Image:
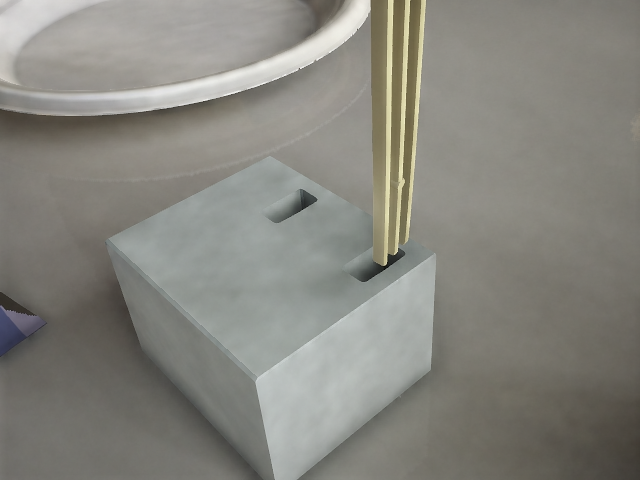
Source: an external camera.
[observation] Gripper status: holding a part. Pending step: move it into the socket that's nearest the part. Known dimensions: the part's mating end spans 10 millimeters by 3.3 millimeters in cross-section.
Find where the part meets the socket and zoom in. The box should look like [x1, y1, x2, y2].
[240, 100, 540, 400]
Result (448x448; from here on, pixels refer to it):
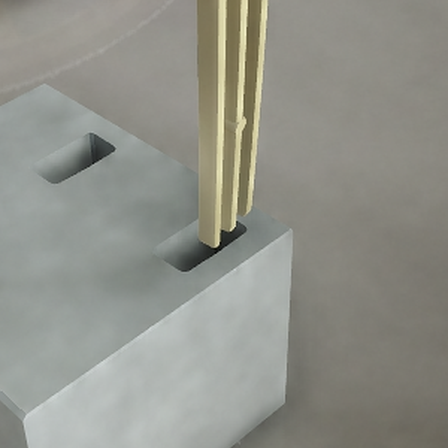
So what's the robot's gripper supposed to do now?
Tilt the part's back end 13° farther from the camera, pivoting on its leading end. Roll it 8° clockwise, as seen from its back end. Shift the part 3.7 mm left and 5.7 mm farther from the camera. Then push it straight in.
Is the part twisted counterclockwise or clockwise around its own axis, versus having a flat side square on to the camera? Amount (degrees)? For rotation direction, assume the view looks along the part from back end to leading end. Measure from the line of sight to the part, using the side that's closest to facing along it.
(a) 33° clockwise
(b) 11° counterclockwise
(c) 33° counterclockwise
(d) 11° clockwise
a
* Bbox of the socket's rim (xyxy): [149, 207, 251, 274]
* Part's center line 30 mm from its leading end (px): (232, 78)
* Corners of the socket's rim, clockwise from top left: (149, 250), (215, 207), (251, 229), (184, 274)
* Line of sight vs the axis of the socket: 49°
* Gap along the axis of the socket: 7.6 mm
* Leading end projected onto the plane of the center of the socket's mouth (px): (225, 264)
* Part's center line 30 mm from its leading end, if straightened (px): (224, 46)
